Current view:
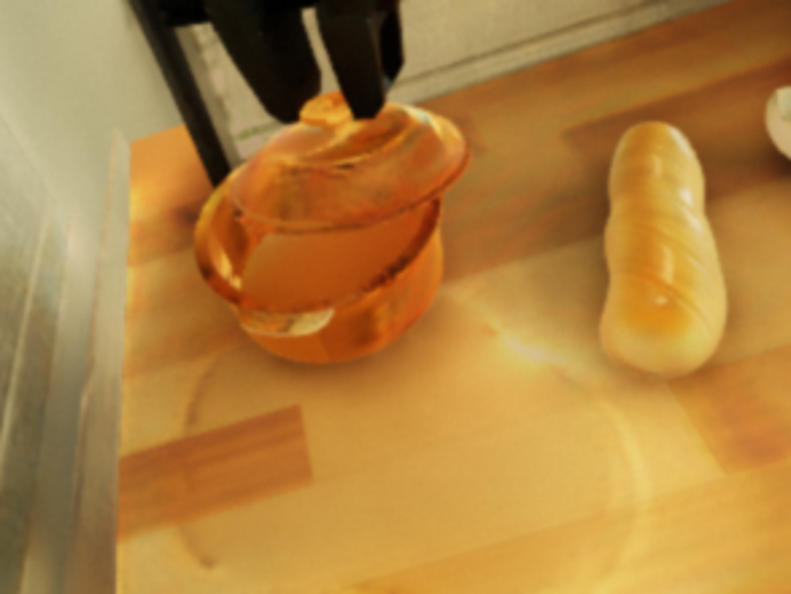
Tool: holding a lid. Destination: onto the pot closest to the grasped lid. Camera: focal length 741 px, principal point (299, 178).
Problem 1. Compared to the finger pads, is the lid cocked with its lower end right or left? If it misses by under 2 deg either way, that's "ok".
ok

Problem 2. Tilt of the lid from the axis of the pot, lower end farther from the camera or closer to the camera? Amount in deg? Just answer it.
closer, 14 deg

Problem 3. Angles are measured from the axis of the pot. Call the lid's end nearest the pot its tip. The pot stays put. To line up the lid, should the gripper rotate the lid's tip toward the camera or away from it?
Rotate the tip 14° away from the camera.

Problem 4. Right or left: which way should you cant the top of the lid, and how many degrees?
Left, 3 degrees

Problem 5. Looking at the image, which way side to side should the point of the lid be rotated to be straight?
Right
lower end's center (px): (347, 168)
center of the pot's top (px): (314, 210)
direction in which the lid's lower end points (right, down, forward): [0.26, 0.86, 0.44]
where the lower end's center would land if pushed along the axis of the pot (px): (355, 196)
